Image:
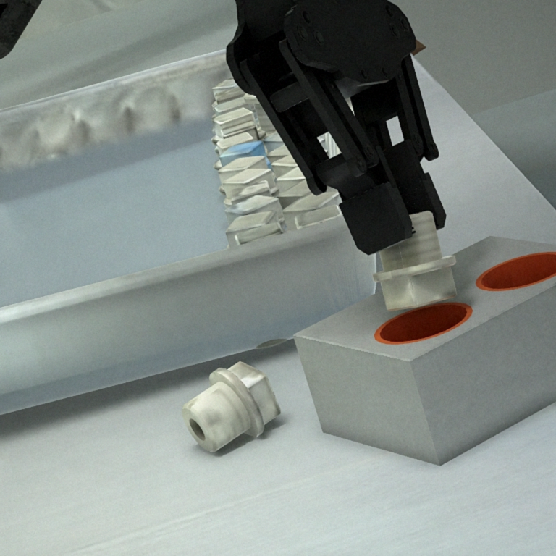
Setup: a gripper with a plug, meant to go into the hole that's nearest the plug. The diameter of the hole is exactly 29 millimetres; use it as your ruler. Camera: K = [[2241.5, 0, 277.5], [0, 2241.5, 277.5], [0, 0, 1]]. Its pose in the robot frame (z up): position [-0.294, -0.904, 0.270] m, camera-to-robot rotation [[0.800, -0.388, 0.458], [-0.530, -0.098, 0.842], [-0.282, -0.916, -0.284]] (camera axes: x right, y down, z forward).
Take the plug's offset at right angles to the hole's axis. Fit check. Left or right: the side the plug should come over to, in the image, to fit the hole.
Left
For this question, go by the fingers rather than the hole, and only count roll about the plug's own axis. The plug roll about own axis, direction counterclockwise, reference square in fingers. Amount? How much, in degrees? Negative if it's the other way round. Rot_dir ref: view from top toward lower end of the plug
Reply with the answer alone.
-30
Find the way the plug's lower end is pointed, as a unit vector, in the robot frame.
[-0.18, -0.19, -0.96]
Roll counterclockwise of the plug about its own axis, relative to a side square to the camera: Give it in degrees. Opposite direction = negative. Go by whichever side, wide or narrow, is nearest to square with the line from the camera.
+35
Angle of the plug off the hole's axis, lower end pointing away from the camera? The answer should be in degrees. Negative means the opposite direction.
-15
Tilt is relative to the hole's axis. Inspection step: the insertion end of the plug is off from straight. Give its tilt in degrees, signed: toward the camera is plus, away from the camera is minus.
15°
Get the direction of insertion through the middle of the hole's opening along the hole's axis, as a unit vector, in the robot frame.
[0.00, 0.00, -1.00]
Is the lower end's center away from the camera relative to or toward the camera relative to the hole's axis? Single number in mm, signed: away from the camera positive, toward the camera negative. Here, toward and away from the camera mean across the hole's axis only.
+0.7
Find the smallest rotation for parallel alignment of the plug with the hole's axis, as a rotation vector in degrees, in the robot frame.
[11, -11, 0]
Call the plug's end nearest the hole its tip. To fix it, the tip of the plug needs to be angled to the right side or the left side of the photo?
It needs to be angled to the right side.
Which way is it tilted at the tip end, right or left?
left
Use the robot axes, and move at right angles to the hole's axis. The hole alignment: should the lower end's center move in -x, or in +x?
-x
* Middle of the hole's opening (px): (423, 323)
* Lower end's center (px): (422, 304)
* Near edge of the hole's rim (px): (427, 337)
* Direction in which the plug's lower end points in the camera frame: [0.23, 0.97, 0.03]
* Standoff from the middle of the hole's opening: 6.0 mm
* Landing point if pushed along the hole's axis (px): (427, 321)
